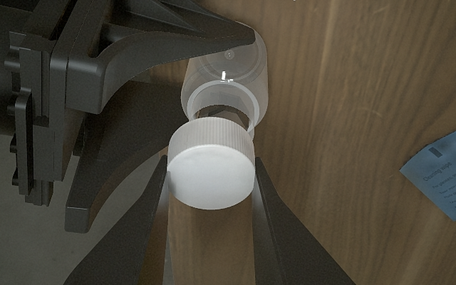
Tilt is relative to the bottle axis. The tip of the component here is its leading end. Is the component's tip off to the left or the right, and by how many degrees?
The left, 4°
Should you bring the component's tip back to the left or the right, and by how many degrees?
The right, 4°
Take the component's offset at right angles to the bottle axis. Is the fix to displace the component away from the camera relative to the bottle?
Yes
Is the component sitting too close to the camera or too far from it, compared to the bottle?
Too close
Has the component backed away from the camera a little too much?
No
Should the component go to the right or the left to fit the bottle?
It should go to the right.
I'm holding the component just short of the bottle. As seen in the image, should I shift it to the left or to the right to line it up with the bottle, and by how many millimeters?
To the right, 3.4 mm
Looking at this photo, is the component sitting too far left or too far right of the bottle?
It's sitting too far left.
